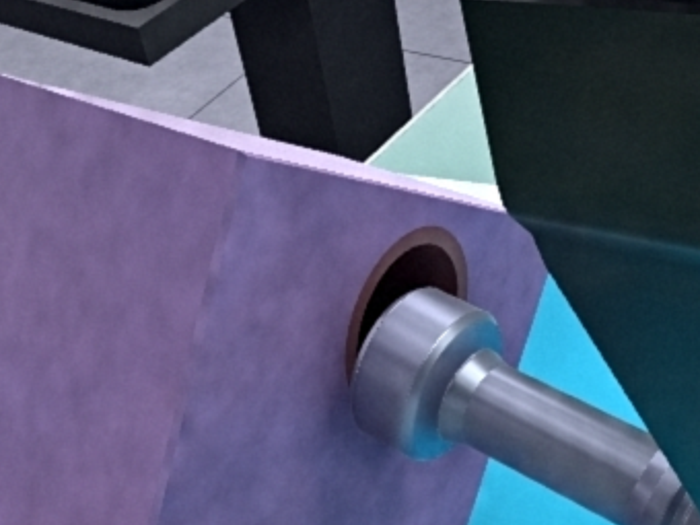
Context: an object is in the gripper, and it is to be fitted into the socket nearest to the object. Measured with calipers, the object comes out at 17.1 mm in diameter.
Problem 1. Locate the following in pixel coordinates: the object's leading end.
(395, 358)

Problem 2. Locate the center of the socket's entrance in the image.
(409, 323)

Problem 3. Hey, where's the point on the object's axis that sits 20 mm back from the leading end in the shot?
(552, 438)

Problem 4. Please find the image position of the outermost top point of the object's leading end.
(430, 285)

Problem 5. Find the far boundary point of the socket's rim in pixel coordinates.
(447, 339)

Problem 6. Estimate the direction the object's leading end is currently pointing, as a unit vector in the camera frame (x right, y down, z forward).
[-0.76, -0.46, 0.47]

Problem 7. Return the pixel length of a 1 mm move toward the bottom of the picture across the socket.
9.2

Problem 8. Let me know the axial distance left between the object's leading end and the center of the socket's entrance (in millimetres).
2

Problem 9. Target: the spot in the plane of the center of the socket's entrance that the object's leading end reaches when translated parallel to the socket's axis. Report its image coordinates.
(377, 351)

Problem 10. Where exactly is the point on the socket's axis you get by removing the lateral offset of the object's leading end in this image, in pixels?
(426, 329)

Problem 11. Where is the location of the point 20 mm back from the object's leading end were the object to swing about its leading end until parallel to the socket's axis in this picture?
(552, 422)

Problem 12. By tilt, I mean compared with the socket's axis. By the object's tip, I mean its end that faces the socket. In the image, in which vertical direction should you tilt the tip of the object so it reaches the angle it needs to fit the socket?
Down

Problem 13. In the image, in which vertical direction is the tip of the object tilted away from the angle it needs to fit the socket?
Up

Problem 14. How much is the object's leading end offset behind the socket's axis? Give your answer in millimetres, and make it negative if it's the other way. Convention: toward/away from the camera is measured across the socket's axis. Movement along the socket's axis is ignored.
-4

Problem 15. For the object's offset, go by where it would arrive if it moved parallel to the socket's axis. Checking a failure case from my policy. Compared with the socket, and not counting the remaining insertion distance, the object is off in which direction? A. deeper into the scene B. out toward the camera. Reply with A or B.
B

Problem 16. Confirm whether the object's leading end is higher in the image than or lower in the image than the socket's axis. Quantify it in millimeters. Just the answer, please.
4 mm lower

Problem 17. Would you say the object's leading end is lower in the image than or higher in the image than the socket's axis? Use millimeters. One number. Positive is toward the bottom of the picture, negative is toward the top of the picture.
+4

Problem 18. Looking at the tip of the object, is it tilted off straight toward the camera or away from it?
Toward
